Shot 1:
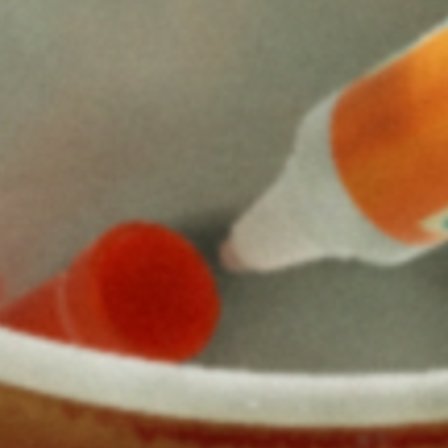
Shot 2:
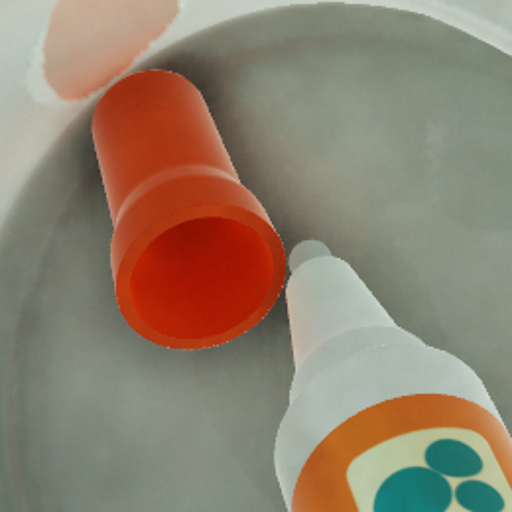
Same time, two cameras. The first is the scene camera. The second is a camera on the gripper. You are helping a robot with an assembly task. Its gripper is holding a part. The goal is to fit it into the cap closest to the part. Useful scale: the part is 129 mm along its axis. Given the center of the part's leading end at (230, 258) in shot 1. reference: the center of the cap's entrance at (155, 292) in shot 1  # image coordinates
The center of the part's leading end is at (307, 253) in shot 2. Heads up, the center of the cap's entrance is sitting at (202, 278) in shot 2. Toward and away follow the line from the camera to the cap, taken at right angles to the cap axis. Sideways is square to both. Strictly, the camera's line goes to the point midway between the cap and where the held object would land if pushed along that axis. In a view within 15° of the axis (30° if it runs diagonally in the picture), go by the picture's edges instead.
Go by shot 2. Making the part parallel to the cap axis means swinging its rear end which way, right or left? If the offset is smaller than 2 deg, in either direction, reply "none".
none

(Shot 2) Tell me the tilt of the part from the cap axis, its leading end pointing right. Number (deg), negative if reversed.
1

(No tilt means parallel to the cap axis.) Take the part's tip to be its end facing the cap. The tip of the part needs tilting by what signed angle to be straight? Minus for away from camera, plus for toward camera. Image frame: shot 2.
+3°

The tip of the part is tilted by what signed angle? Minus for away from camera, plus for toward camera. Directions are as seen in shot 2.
-3°

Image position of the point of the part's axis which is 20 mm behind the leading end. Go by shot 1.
(338, 197)

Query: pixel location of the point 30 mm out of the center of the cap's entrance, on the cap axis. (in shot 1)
(331, 210)

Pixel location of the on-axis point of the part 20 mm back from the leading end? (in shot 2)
(367, 397)

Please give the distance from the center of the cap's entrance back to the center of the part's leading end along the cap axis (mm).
2.1

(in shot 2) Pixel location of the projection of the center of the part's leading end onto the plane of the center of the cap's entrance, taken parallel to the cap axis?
(300, 239)

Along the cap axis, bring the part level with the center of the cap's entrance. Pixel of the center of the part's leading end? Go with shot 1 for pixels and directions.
(220, 263)
